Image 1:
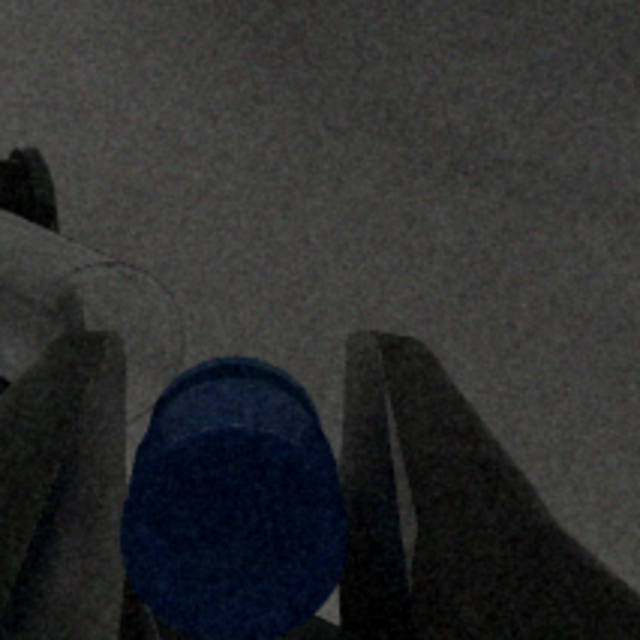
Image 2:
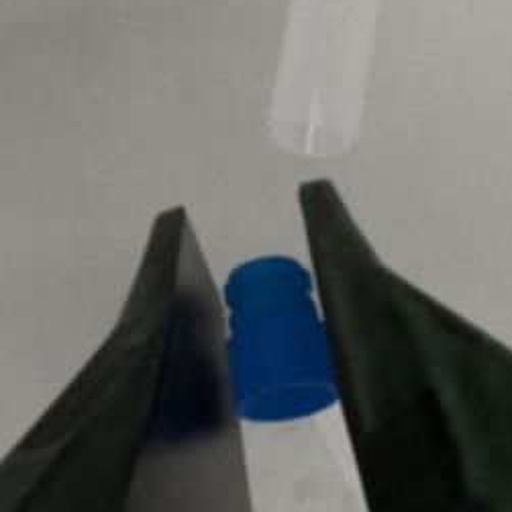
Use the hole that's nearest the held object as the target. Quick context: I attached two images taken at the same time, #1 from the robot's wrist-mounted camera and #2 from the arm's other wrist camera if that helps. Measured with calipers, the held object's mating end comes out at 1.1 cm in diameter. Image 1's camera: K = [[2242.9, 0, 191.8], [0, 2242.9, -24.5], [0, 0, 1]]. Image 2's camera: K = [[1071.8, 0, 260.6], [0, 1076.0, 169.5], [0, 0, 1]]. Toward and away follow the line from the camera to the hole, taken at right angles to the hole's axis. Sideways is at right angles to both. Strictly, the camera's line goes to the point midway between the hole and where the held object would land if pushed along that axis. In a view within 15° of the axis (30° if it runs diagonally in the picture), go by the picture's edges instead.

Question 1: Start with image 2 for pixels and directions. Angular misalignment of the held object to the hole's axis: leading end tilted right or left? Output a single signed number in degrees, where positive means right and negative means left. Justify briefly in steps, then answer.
Leading end at [265, 273]
10 mm back along its center line: [278, 348]
If it were straight, that would be at [251, 353]
The difference has a component of 26.6 px right
At about 8.34 px/mm, that's 26.6 / 8.34 = 3.2 mm
Its rear end leans asin(3.2 / 10) = 19° that way, so its leading end points left
Answer: -19
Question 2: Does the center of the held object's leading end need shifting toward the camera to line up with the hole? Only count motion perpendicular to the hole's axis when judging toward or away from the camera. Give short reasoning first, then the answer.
Image 2: leading end at [265, 273], hole at [311, 140]
Image 1: leading end at [234, 431], hole at [105, 347]
Let g be the gap along the axis, d the offset away from image 2's camera, and s the offset to the right in image 2
s ≈ -2.9 mm
In image 2 it looks 17.2 mm out along the axis: 0.94 g + 0.35 d = 17.2
In image 1 it looks 0.5 mm across the axis (down is positive): -0.95 d + 0.32 s = 0.5
Solving: g = 18.9 mm, d = -1.5 mm
Answer: No
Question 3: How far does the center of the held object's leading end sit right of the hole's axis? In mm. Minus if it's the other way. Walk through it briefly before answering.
Leading end at [265, 273], hole at [311, 140]
Gap along the axis ≈ 19.0 mm
Pushed straight in, it lands at [290, 132]
Its miss has a component of 22.5 px left
Scale that way ≈ 7.69 px/mm
Offset = 22.5 / 7.69 = 2.9 mm
Answer: -2.9
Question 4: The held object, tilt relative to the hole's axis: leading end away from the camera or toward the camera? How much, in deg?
13 deg away
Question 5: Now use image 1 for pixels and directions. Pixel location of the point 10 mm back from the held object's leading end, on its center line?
[234, 492]
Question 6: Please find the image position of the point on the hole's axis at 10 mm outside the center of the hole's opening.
[151, 373]
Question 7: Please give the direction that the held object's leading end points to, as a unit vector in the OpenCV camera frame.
[0.02, -0.16, 0.99]
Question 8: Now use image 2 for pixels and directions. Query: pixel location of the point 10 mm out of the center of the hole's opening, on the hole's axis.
[299, 212]
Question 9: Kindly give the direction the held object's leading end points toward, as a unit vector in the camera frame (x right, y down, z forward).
[-0.16, -0.84, 0.51]
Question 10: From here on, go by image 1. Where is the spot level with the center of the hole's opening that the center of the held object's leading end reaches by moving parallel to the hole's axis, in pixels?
[138, 374]
